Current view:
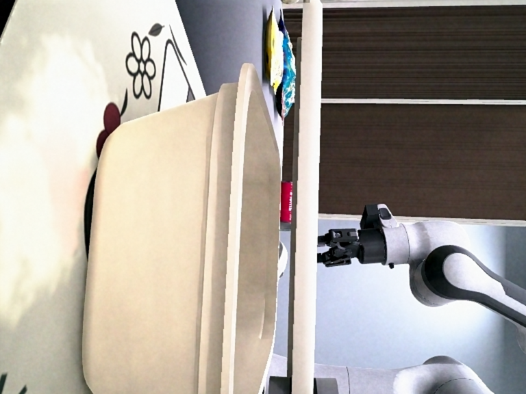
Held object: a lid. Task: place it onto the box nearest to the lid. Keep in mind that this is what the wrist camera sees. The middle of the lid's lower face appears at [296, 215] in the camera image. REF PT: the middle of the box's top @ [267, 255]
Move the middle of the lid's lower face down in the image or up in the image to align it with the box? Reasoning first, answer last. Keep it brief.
Leading end at [296, 215], box at [267, 255]
Gap along the axis ≈ 12.8 mm
Pushed straight on, it lands at [269, 214]
Its miss has a component of 41.2 px up in the image
Scale that way ≈ 2.18 px/mm
Offset = 41.2 / 2.18 = 18.9 mm
So: Down
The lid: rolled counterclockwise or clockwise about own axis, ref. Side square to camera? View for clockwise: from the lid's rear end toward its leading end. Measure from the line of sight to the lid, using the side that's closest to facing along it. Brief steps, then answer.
Across its leading end, its midline runs from [292, 355] to [300, 81]
Square to the camera, that would run from [292, 354] to [300, 80]
So it's rolled about 2° clockwise
So: Clockwise
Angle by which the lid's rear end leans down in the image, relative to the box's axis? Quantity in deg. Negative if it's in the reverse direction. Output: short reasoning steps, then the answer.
Leading end at [296, 215]
10 mm back along its center line: [318, 215]
If it were straight, that would be at [318, 215]
The difference has a component of 0.1 px up in the image
At about 2.18 px/mm, that's 0.1 / 2.18 = 0.0 mm
Its rear end leans asin(0.0 / 10) = 0° that way
So: 0
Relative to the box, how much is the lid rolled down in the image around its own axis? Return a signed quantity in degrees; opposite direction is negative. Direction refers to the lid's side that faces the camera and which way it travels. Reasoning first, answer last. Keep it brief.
Across its leading end, its midline runs from [292, 355] to [300, 81]
Matched to the box, that would run from [292, 356] to [300, 82]
So it's rolled about 2° down in the image
So: +2
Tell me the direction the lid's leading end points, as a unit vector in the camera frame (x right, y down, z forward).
[-0.99, -0.03, 0.10]
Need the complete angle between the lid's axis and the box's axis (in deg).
0
